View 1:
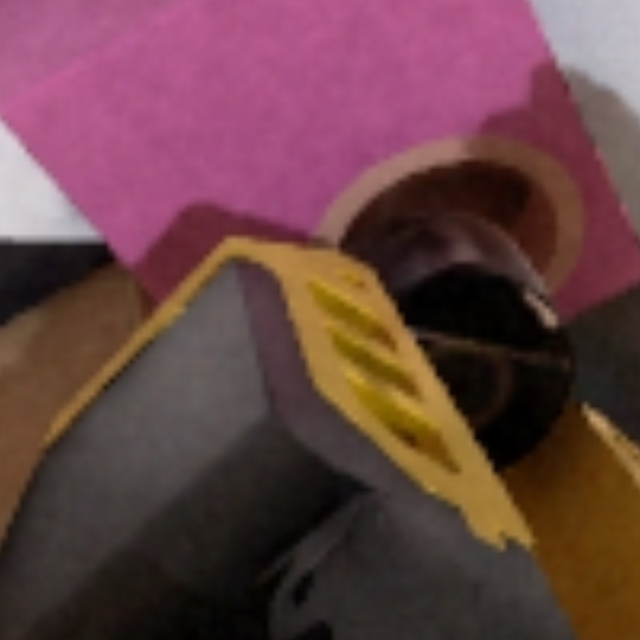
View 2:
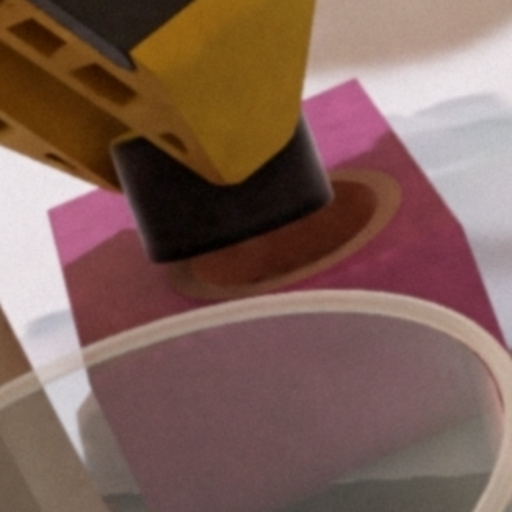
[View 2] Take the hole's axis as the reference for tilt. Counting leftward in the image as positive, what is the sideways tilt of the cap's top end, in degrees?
-3.3°
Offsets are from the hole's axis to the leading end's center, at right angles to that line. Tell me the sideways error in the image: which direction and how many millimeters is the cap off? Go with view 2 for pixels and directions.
Left, 6.0 mm
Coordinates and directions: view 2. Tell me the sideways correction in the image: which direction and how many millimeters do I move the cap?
Right, 6.0 mm
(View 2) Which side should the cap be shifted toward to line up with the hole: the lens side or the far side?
the far side
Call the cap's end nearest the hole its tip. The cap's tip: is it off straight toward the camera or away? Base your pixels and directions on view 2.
Toward, by 15.6°.
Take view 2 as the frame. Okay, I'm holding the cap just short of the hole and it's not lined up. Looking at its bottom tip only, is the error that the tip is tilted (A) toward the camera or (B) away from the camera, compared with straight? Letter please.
A
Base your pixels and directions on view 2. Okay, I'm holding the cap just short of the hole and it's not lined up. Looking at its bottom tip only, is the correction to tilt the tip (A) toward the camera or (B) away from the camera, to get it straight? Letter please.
B
